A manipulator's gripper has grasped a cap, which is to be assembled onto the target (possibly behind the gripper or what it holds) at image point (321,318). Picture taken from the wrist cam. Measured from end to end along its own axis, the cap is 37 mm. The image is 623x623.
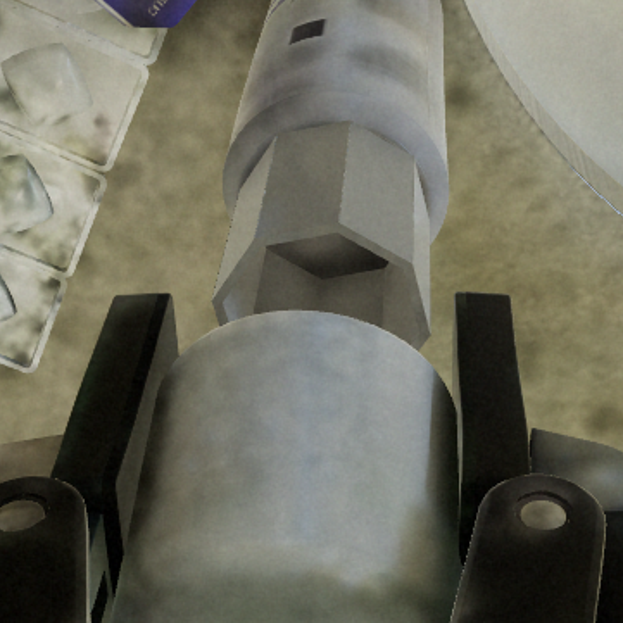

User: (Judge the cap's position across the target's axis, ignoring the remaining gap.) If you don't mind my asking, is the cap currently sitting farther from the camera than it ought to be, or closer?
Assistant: closer
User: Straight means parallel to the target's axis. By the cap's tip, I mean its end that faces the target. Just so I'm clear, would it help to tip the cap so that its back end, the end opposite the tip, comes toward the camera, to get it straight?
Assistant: Yes
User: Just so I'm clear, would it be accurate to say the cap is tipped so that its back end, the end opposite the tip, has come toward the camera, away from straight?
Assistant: No
